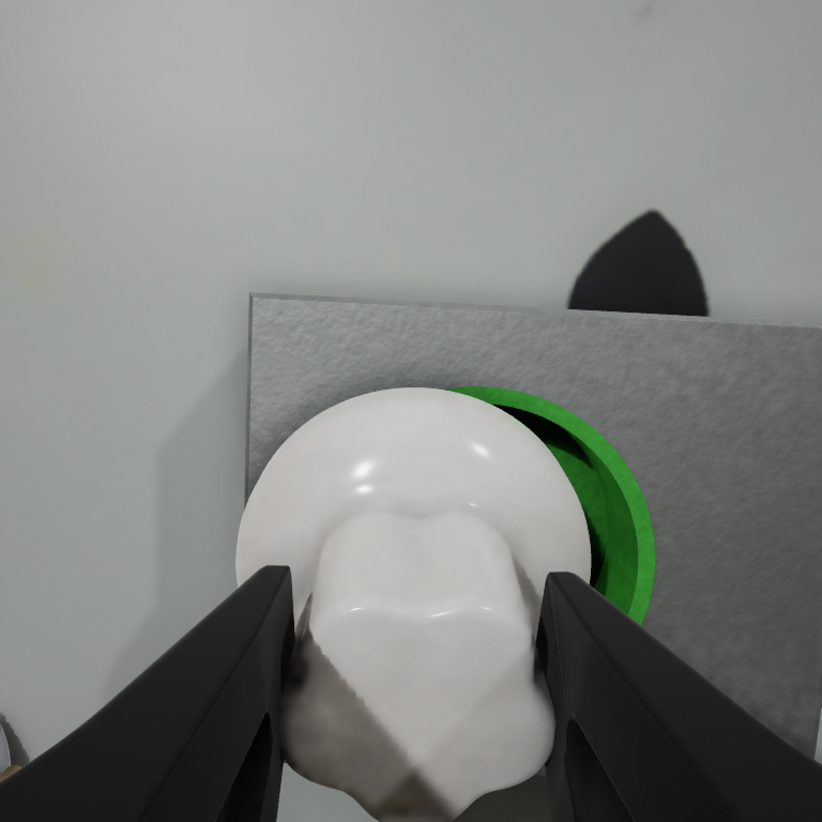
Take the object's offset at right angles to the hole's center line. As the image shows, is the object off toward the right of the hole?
No

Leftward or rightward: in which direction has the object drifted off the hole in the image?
Leftward

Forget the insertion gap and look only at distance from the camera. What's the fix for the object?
Move it away from the camera.

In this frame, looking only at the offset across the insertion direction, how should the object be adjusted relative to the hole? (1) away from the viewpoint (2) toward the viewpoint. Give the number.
1

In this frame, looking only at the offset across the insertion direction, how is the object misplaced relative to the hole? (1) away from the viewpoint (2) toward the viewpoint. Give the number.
2

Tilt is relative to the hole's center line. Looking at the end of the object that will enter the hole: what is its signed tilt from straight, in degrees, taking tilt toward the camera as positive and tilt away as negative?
10°

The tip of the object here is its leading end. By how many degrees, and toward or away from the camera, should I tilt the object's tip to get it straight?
10 degrees, away from the camera.
